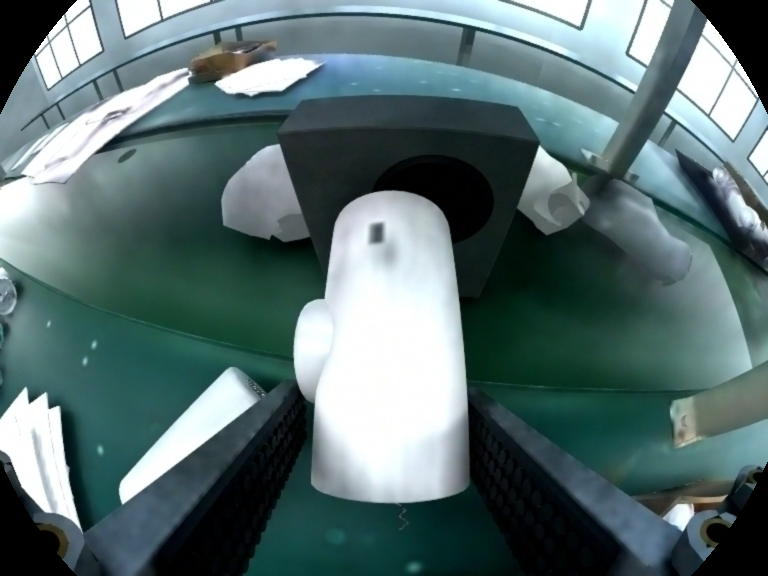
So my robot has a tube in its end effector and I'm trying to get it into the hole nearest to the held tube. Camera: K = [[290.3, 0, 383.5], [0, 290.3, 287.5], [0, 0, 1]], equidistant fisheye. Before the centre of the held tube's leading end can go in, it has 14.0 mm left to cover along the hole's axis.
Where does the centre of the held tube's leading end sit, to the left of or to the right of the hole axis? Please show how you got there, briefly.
Leading end at [391, 228], hole at [432, 206]
Gap along the axis ≈ 14.0 mm
Pushed straight in, it lands at [394, 205]
Its miss has a component of 38.4 px to the left
Scale that way ≈ 2.34 px/mm
Offset = 38.4 / 2.34 = 16.4 mm
=> Left
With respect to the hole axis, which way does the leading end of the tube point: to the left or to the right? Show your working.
Leading end at [391, 228]
50 mm back along its center line: [391, 352]
If it were straight, that would be at [378, 349]
The difference has a component of 12.3 px to the right
At about 3.2 px/mm, that's 12.3 / 3.2 = 3.8 mm
Its back end leans asin(3.8 / 50) = 4° that way, so its leading end points to the left
=> Left
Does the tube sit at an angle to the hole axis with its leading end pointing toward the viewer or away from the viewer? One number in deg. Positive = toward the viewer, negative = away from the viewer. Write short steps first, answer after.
If it were straight, the tube would be seen about 47° from end-on
It's seen about 50° from end-on
Its back end leans 50 - 47 = 3° away from the viewer, so its leading end points toward the viewer
=> 3
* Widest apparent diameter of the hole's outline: 106 px
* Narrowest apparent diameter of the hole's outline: 79 px
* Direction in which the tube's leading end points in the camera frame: [0.01, -0.88, 0.48]
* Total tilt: 5°
